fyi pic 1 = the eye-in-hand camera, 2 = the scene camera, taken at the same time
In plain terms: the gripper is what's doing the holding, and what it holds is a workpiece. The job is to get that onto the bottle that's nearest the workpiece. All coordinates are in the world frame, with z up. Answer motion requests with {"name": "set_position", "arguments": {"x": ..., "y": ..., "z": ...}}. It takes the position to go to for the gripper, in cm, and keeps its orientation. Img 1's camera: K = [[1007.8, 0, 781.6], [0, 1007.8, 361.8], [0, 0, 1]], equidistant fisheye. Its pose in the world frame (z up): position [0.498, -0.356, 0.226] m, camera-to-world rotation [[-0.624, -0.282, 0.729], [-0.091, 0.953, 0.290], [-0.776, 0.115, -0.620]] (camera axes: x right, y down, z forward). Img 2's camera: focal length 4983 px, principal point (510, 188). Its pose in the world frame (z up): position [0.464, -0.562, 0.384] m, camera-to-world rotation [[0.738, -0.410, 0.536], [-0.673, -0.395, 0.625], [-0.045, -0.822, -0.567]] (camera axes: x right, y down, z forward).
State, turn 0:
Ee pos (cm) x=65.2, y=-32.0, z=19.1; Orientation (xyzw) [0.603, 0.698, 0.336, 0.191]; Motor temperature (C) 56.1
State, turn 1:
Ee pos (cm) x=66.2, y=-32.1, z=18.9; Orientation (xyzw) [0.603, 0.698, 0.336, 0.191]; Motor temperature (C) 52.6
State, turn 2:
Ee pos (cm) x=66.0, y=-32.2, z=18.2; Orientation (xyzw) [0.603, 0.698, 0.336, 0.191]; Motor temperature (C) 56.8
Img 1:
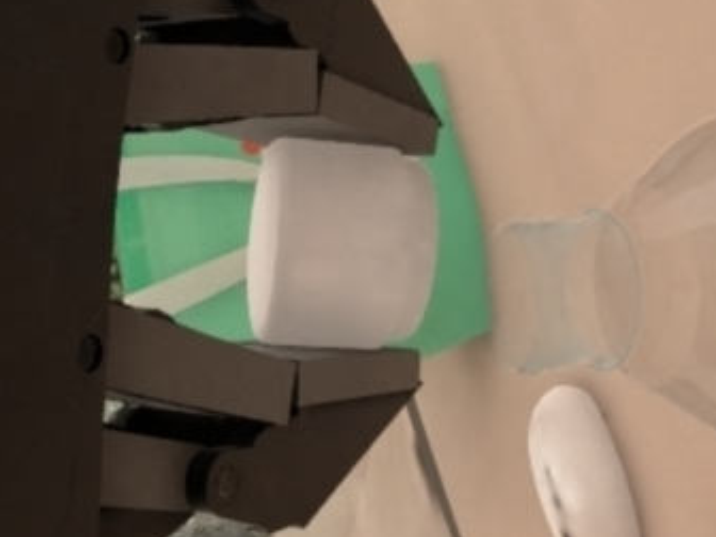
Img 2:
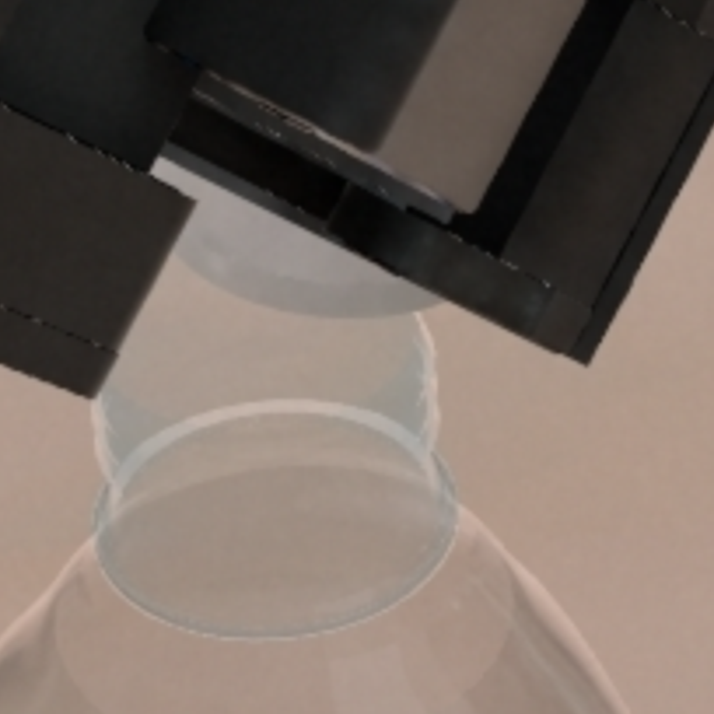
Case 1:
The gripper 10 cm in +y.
{"name": "set_position", "arguments": {"x": 66.0, "y": -22.2, "z": 18.2}}
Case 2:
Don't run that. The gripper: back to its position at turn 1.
{"name": "set_position", "arguments": {"x": 66.2, "y": -32.1, "z": 18.9}}
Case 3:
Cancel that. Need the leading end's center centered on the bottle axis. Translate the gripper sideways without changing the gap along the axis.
{"name": "set_position", "arguments": {"x": 65.8, "y": -31.3, "z": 18.2}}
